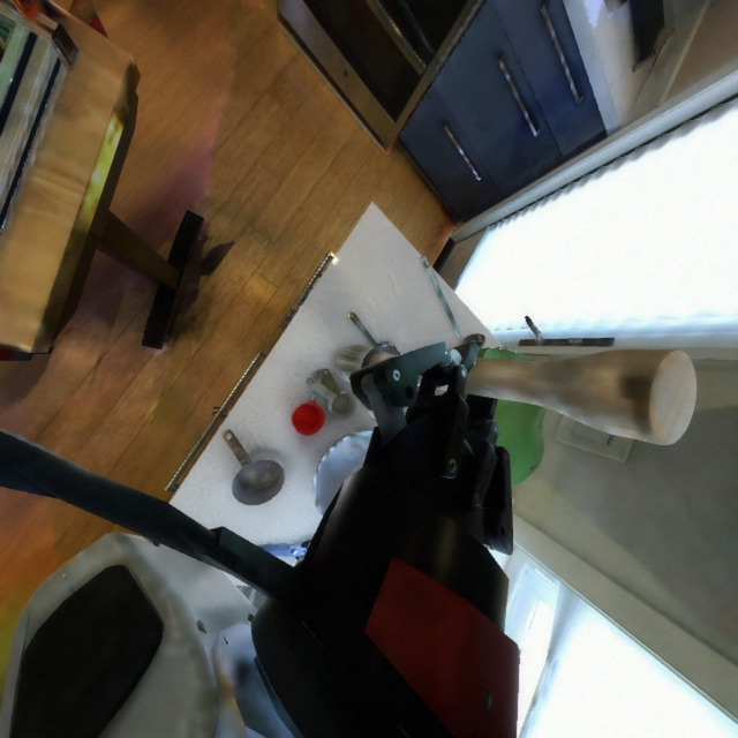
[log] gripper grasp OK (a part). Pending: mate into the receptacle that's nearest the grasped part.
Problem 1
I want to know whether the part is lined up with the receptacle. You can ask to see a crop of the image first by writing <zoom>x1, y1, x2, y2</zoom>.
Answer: <zoom>330, 300, 450, 420</zoom>
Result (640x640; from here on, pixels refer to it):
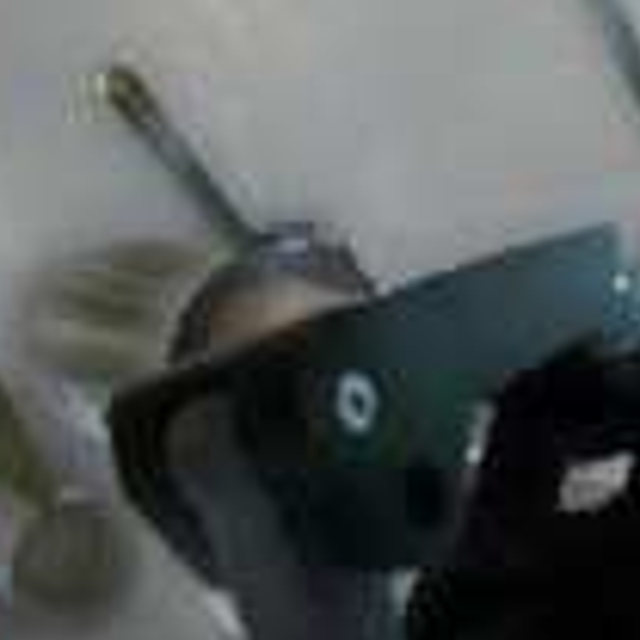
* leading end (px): (275, 349)
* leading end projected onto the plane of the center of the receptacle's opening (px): (268, 348)
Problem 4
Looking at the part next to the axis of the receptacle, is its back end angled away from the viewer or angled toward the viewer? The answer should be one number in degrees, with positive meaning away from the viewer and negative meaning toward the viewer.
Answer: -6
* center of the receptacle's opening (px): (288, 375)
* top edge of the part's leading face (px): (288, 280)
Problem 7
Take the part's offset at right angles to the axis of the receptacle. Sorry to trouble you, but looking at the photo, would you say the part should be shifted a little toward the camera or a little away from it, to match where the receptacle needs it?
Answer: away
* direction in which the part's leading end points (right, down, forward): [-0.34, -0.06, 0.94]
